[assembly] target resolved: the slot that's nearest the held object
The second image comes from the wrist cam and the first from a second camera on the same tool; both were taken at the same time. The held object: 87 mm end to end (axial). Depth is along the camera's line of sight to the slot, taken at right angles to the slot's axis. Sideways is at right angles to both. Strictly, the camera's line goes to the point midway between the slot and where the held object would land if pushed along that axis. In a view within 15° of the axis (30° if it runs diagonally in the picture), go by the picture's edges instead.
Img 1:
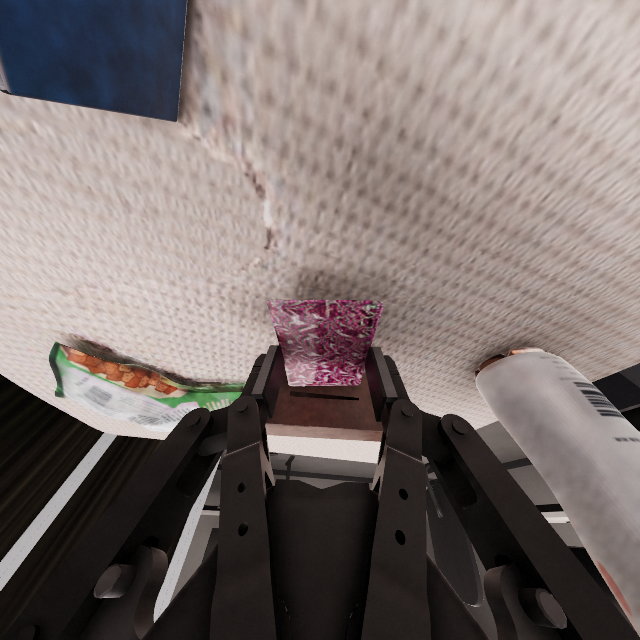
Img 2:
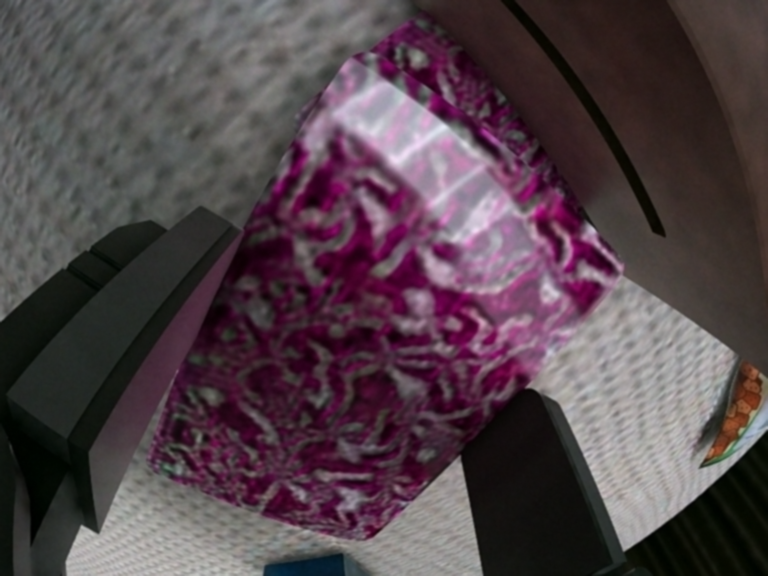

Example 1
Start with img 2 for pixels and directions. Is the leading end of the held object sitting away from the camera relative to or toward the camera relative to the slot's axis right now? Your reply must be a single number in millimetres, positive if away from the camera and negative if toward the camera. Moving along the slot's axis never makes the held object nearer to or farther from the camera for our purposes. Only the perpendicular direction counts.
+4
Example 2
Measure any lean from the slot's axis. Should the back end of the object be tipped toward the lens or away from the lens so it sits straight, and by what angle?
Toward the lens, 2°
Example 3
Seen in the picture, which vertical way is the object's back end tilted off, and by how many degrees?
Down, 12°
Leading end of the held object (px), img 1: (324, 385)
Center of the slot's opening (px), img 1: (325, 397)
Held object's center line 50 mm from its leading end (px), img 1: (324, 347)
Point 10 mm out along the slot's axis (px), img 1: (327, 391)
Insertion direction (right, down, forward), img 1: [-0.19, 0.73, 0.66]
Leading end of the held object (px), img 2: (525, 163)
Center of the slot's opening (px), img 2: (580, 89)
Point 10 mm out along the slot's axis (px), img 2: (536, 129)
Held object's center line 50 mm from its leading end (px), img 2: (342, 415)
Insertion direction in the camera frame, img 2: [0.71, -0.67, -0.22]
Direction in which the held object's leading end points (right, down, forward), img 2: [0.55, -0.80, -0.24]
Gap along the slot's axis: 14 mm
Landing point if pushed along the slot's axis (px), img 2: (584, 109)
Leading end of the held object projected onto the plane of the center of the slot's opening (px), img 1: (321, 393)
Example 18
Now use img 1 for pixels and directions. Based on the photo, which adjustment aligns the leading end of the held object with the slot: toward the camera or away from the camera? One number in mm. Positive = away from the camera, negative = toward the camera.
-1
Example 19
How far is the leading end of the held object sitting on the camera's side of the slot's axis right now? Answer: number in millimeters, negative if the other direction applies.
-1
